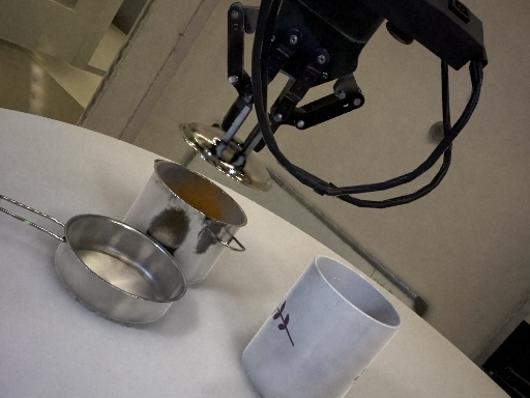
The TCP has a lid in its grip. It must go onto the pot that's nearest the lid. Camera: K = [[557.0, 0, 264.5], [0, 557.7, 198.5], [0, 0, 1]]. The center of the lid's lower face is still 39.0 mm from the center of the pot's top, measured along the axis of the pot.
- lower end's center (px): (226, 156)
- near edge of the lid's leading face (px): (218, 169)
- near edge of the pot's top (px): (192, 207)
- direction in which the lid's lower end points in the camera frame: [-0.57, 0.77, 0.27]
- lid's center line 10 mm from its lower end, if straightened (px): (233, 147)

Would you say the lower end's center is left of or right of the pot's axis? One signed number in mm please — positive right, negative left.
0.4

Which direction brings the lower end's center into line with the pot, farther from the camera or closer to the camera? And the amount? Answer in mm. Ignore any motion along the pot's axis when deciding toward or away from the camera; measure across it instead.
Can't tell exactly from this view: somewhere between 2.0 mm closer and 12.0 mm farther. A closer look or another angle would help.
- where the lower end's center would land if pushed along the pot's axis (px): (202, 192)

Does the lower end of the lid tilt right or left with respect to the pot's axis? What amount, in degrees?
1.0° left
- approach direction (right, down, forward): [-0.56, 0.79, 0.24]
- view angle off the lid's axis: 75.3°
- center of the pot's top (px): (202, 192)

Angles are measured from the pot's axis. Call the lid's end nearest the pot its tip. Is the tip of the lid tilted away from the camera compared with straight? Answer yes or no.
yes

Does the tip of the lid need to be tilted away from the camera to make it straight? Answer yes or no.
no
